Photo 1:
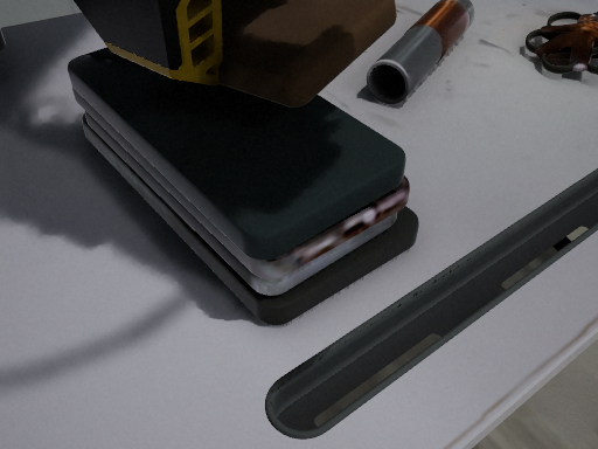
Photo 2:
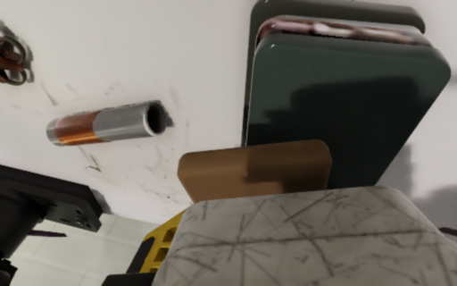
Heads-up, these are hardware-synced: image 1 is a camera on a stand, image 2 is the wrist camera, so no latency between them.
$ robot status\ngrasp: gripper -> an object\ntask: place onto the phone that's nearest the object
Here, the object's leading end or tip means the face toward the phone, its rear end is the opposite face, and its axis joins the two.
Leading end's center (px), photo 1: (263, 41)
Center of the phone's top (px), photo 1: (219, 102)
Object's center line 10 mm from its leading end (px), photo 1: (256, 19)
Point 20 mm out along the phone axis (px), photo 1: (215, 57)
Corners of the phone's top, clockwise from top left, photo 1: (58, 59), (198, 16), (419, 156), (255, 243)
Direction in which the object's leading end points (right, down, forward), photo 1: [0.23, 0.66, 0.71]
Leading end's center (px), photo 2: (259, 196)
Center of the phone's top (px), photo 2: (306, 176)
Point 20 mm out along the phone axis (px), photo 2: (305, 206)
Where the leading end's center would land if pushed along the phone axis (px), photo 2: (264, 170)
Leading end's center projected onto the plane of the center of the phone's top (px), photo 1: (264, 82)
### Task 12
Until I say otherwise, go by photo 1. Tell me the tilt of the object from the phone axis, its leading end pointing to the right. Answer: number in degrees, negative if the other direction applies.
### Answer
14
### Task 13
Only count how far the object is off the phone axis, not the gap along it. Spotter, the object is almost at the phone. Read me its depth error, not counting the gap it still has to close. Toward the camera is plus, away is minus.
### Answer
-15.0 mm
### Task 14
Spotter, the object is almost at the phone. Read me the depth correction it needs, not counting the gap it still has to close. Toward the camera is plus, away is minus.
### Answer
+15.0 mm
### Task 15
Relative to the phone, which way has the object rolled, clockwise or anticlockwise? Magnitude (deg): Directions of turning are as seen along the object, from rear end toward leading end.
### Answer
Anticlockwise, 11°
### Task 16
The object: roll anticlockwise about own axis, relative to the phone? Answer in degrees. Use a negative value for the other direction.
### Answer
11
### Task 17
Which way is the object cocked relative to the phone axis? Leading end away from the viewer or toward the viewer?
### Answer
Away
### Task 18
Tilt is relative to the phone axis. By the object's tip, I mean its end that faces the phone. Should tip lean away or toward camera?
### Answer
toward
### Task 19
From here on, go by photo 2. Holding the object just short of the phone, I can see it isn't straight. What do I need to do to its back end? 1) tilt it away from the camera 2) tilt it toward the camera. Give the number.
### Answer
2
